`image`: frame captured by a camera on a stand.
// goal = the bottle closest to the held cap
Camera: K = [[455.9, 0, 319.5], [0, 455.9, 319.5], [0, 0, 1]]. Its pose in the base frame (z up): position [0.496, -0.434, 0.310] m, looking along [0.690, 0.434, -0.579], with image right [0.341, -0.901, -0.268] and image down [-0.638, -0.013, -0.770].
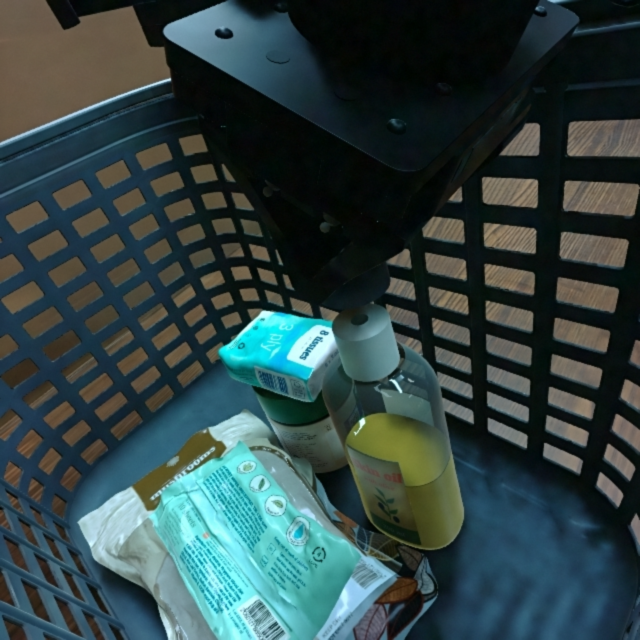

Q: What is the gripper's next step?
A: Shift the held cap 1.4 mm left and 4.8 mm to the near side. Then slide it straight on.
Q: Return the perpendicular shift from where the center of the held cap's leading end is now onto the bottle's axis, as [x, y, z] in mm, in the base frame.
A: [-5.0, -0.8, 0.0]
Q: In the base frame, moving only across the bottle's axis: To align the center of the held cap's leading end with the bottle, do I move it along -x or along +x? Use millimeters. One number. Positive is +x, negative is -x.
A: -5.0
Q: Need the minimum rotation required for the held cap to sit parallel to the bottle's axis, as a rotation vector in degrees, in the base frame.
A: [0, 0, 0]
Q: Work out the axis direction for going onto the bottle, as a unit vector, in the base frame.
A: [0.00, 0.00, -1.00]
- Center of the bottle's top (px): (359, 319)
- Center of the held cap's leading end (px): (353, 286)
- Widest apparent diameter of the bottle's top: 59 px
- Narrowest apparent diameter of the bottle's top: 35 px
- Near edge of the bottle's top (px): (364, 337)
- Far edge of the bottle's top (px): (355, 303)
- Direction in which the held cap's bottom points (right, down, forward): [0.27, 0.77, 0.57]
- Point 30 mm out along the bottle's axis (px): (343, 262)
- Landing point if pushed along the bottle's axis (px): (360, 312)
